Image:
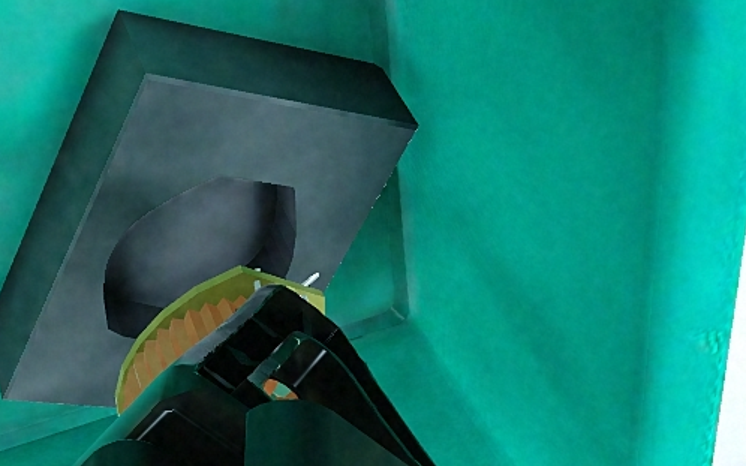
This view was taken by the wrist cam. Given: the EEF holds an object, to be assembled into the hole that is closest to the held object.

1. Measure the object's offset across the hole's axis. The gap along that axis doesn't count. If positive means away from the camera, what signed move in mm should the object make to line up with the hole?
+5.2 mm

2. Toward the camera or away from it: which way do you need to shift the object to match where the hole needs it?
Away

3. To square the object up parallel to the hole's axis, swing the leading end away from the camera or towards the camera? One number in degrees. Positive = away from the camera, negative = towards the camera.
0

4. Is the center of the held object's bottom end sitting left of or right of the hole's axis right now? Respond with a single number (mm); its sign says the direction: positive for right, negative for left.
-2.5

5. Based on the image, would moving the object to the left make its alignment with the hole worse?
Yes
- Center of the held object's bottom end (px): [219, 353]
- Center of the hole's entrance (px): [200, 266]
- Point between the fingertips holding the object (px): [218, 395]
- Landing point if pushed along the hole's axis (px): [177, 250]
